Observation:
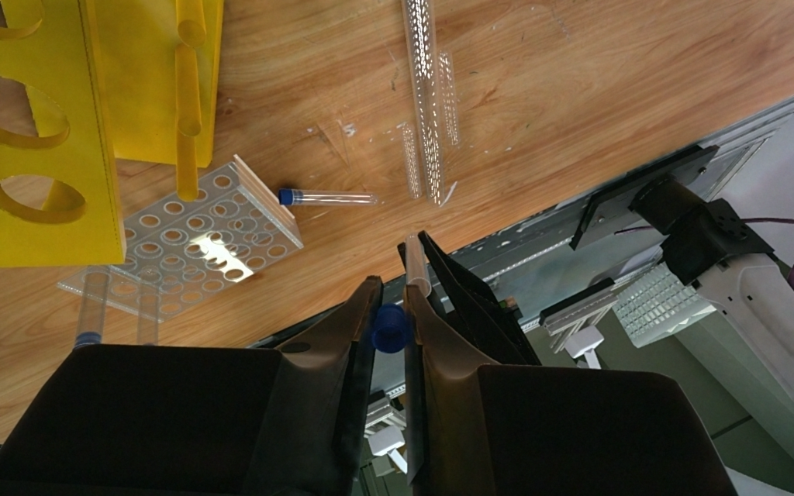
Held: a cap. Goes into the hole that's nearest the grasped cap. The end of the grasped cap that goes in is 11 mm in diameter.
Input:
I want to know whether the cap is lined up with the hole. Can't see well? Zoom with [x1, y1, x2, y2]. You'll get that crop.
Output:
[350, 250, 490, 390]
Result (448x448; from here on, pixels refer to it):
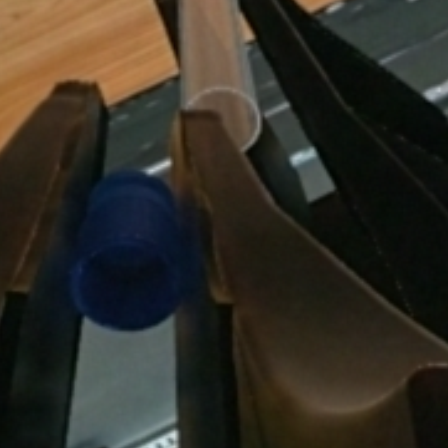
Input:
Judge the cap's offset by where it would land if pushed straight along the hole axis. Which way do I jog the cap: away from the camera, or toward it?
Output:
away
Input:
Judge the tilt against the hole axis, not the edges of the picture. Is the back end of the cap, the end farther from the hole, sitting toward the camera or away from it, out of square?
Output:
Away from it
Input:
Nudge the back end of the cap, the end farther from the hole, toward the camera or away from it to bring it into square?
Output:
Toward the camera
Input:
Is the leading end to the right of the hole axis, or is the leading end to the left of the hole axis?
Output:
left
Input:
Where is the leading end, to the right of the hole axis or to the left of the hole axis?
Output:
left
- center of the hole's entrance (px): (220, 122)
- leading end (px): (132, 200)
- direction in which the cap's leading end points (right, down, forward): [0.02, -0.39, 0.92]
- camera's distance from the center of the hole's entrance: 16.5 cm
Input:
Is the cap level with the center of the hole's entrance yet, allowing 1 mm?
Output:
no
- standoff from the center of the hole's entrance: 30.3 mm
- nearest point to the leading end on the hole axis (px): (232, 234)
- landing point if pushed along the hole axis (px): (138, 93)
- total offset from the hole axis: 13.6 mm
